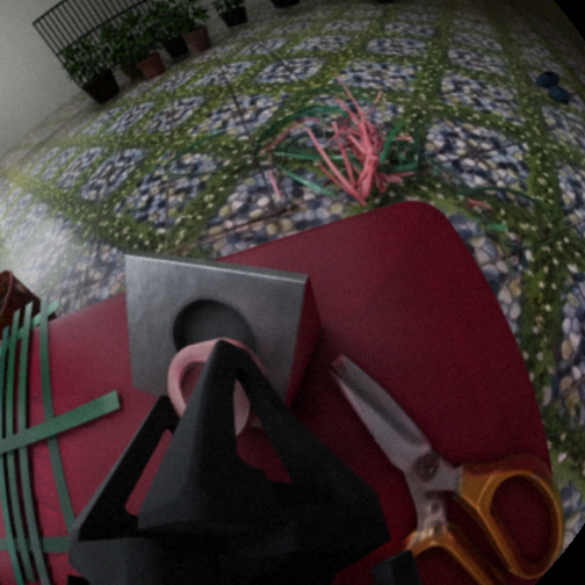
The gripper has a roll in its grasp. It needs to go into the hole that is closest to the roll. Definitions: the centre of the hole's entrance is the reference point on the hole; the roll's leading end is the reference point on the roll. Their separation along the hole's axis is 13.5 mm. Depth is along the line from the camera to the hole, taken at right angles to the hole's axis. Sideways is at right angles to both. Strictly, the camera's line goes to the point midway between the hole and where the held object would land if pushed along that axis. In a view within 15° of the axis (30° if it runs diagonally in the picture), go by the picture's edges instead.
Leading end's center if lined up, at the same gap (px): (200, 354)
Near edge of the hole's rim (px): (236, 310)
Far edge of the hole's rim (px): (191, 370)
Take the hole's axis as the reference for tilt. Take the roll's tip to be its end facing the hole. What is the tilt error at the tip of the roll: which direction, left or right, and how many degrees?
Right, 19°
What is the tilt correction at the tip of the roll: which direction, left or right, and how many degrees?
Left, 19°
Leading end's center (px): (227, 384)
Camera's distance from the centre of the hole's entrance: 15.1 cm
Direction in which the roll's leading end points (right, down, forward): [0.56, 0.01, 0.83]
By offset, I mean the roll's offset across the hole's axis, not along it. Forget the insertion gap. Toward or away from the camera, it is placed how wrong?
Too far away from the camera
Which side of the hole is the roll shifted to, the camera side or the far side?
The far side, 3.7 mm.
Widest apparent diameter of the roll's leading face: 92 px
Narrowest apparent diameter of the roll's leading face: 74 px
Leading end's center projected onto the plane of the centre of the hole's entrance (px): (237, 370)
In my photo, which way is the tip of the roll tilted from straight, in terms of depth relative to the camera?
Away from the camera
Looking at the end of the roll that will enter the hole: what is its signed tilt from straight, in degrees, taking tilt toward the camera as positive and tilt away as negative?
-3°
